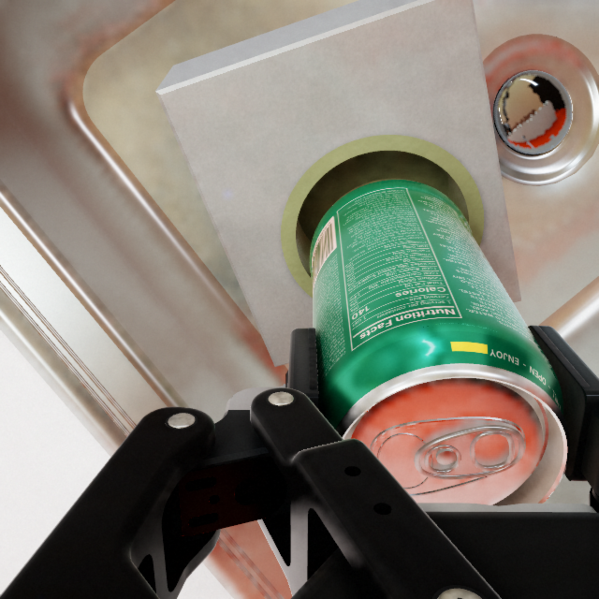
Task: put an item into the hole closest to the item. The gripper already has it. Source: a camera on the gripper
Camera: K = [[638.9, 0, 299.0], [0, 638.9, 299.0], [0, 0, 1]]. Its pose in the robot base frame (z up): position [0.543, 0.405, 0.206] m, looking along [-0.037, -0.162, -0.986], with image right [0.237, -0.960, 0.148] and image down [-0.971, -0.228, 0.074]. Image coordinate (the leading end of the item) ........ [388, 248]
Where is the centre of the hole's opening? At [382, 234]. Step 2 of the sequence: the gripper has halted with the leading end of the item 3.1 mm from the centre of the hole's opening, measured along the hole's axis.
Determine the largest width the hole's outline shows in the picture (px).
175 px
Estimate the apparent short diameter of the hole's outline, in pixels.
154 px
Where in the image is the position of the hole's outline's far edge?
[402, 303]
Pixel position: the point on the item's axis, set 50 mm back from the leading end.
[410, 328]
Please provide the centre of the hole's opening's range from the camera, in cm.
22.5 cm
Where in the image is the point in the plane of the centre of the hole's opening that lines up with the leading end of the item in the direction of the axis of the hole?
[386, 243]
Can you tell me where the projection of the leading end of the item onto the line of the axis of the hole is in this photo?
[383, 238]
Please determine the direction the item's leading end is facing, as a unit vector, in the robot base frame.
[0.47, -0.02, -0.88]
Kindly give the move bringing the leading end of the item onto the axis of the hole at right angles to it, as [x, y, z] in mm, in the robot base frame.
[2.6, 2.9, 1.4]
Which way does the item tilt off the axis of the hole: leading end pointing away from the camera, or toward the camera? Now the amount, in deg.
Away, 1°
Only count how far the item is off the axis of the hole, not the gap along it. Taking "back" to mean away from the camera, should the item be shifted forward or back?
forward
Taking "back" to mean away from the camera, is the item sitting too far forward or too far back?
too far back
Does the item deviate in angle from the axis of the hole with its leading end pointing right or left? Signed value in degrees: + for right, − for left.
1
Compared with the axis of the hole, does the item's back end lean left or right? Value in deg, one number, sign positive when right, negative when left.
-1
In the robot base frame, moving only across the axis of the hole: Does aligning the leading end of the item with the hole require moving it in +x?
Yes
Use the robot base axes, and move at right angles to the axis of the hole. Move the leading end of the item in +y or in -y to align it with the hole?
+y
